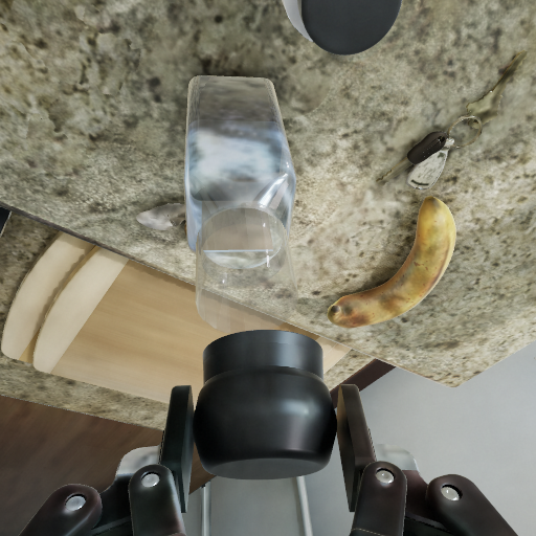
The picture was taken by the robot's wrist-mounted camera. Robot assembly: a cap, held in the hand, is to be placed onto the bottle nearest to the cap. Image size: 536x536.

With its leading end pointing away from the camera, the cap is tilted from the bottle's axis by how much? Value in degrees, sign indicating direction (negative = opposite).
-12
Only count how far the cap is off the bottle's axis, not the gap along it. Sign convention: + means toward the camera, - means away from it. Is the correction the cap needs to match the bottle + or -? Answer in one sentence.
The correction is +.
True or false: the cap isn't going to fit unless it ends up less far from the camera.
True
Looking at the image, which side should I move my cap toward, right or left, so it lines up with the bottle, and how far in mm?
Left, 4 mm
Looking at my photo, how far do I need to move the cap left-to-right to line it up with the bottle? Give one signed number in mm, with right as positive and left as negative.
-4 mm
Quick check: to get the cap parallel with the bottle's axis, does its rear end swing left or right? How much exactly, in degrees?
right, 4 deg
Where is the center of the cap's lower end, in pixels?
(262, 355)
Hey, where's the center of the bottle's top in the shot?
(247, 304)
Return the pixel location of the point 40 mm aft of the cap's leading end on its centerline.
(265, 462)
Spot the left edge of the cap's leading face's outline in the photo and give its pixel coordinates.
(203, 357)
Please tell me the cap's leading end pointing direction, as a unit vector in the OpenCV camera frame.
[-0.03, -0.83, 0.55]
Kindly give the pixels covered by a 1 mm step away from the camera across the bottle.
1.5
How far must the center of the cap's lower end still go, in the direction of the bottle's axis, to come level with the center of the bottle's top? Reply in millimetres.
23 mm
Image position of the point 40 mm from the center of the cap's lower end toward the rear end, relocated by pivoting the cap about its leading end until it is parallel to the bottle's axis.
(273, 454)
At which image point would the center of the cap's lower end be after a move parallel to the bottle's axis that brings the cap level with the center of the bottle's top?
(258, 310)
